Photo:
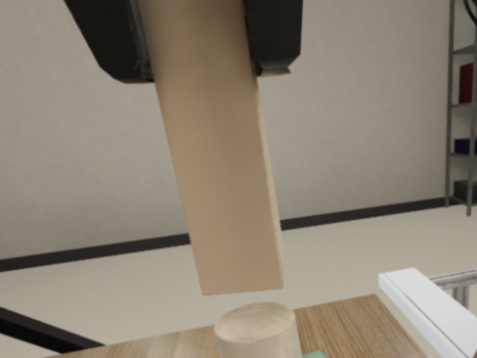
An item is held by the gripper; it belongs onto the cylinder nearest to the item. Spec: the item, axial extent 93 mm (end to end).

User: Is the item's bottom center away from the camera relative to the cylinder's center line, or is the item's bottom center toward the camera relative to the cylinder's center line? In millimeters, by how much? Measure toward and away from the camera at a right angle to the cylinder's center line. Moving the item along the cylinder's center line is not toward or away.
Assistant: 7 mm away

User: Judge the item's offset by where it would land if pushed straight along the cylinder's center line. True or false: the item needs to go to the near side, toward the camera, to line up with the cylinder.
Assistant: True

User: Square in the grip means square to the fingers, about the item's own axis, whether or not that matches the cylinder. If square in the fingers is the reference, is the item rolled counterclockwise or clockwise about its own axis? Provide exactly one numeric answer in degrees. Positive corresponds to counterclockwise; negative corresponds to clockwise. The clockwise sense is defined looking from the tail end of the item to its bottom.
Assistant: -13

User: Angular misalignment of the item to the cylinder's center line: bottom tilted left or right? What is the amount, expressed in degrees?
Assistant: 0°

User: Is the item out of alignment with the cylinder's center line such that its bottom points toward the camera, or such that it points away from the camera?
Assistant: Away

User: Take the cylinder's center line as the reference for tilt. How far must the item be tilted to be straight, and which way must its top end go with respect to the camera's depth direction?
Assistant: 4 degrees, top end away from the camera

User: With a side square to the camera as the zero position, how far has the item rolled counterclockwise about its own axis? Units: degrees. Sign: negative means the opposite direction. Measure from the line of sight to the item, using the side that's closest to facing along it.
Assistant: -14

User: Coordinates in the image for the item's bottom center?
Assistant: (247, 280)

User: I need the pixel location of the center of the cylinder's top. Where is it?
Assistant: (254, 319)

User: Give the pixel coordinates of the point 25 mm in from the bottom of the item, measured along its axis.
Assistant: (233, 214)

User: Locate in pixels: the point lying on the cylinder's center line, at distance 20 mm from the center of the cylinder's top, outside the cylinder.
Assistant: (244, 268)

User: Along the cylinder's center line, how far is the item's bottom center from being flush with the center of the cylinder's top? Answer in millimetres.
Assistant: 13 mm

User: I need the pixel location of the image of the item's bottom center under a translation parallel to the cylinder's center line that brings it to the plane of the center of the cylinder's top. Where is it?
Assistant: (253, 311)
